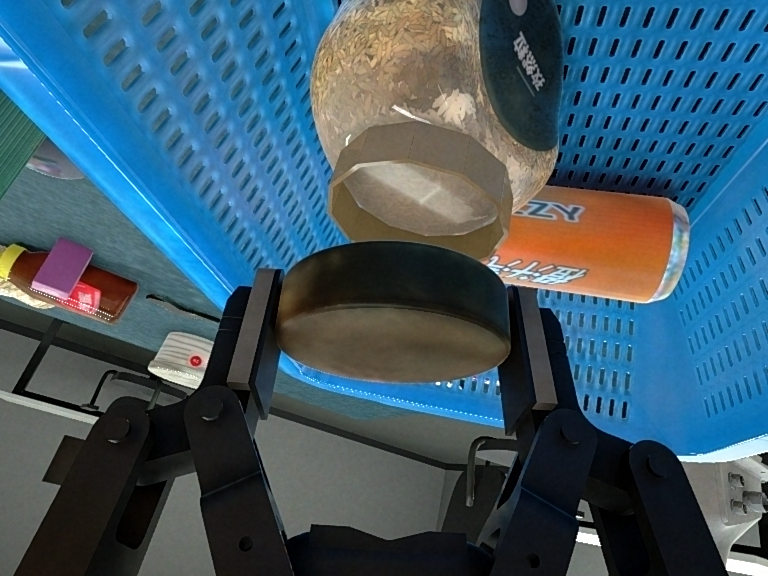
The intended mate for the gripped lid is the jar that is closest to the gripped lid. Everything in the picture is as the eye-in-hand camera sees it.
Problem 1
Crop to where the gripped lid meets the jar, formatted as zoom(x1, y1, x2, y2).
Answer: zoom(230, 90, 570, 430)
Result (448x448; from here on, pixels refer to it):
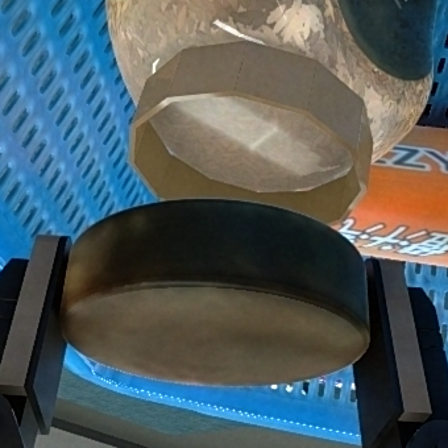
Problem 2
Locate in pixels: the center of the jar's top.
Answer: (242, 175)
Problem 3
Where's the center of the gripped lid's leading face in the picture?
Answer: (216, 273)
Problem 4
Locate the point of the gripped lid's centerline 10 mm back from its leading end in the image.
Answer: (214, 314)
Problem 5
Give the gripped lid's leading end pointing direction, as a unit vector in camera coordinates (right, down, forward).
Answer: [0.06, -0.89, 0.44]
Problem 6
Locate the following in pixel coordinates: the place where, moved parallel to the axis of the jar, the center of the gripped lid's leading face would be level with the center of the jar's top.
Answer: (239, 176)
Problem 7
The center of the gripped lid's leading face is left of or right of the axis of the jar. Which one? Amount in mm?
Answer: 0.6 mm left
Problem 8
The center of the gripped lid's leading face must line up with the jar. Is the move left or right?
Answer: right
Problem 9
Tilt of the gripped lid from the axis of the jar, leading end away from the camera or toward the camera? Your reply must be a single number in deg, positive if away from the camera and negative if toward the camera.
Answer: 1
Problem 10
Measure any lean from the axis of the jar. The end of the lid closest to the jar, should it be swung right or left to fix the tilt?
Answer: It should be swung right.
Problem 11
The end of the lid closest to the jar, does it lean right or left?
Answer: It leans left.
